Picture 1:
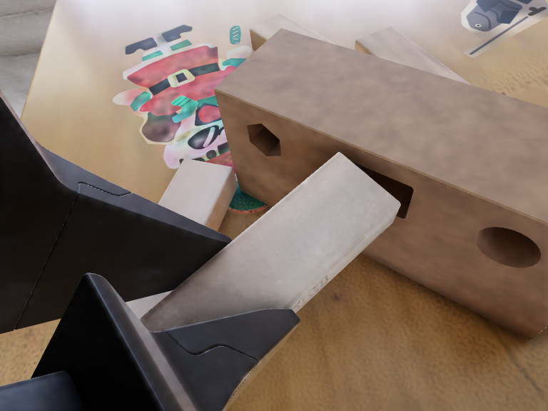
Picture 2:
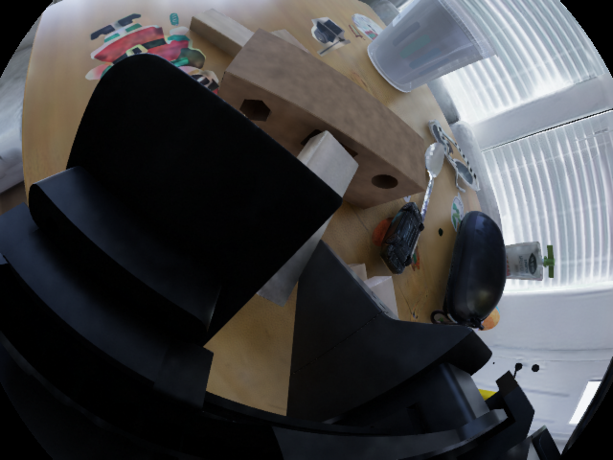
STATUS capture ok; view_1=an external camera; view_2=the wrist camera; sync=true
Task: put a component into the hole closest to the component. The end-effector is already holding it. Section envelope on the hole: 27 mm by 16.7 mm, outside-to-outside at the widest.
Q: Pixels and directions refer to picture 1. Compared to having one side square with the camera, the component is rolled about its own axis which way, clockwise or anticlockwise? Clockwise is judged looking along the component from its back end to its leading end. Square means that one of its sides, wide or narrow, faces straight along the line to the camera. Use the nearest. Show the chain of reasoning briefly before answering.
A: Across its leading end, its midline runs from [337, 162] to [397, 213]
Square to the camera, that would run from [339, 158] to [394, 217]
So it's rolled about 16° anticlockwise
Answer: Anticlockwise

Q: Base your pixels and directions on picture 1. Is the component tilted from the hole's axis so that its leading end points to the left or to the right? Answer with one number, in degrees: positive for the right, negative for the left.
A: +12

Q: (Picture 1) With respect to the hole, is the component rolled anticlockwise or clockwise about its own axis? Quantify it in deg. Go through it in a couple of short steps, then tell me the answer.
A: Across its leading end, its midline runs from [337, 162] to [397, 213]
Matched to the hole, that would run from [337, 165] to [397, 211]
So it's rolled about 8° clockwise
Answer: Clockwise, 8°

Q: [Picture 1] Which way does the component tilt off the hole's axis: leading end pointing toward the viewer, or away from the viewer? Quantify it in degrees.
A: Toward, 10°

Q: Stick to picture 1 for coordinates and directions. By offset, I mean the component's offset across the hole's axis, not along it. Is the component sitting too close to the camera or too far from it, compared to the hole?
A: Too close

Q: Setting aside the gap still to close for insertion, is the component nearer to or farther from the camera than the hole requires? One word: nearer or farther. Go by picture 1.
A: nearer
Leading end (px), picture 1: [366, 187]
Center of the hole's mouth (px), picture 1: [369, 187]
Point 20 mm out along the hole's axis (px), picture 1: [338, 232]
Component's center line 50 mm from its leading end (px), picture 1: [241, 297]
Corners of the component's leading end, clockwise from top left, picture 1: [338, 150], [402, 203], [392, 223], [336, 173]
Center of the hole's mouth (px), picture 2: [329, 148]
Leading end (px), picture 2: [334, 151]
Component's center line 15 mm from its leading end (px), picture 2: [321, 173]
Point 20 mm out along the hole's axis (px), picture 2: [322, 180]
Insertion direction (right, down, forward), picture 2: [0.21, -0.94, 0.28]
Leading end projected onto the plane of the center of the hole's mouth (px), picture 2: [335, 144]
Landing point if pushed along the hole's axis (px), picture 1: [372, 177]
